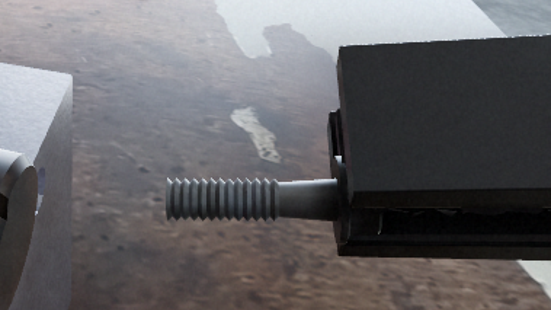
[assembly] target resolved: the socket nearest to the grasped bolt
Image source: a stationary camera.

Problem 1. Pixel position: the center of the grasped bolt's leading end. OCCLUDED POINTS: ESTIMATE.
[168, 199]
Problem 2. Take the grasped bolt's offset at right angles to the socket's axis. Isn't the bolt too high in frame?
Yes
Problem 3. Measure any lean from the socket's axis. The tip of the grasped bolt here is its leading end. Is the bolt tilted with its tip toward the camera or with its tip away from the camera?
It's tilted 4° with its tip away from the camera.
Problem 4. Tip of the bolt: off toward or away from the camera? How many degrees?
Away, 4°
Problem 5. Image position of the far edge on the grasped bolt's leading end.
[170, 199]
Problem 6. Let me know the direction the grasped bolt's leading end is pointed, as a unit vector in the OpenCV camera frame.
[-0.99, 0.02, 0.15]
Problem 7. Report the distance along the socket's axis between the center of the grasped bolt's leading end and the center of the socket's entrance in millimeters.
24.0 mm
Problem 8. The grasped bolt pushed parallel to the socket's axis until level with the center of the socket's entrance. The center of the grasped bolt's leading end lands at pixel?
[42, 176]
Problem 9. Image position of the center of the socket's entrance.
[38, 191]
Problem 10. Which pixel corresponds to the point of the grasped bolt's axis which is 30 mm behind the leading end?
[336, 200]
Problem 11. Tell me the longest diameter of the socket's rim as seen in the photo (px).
52 px
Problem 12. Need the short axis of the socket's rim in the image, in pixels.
12 px
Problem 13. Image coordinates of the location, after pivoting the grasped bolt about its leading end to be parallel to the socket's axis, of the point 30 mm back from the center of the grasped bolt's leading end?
[332, 229]
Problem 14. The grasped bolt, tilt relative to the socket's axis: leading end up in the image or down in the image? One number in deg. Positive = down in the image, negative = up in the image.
10
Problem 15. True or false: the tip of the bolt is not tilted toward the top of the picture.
True
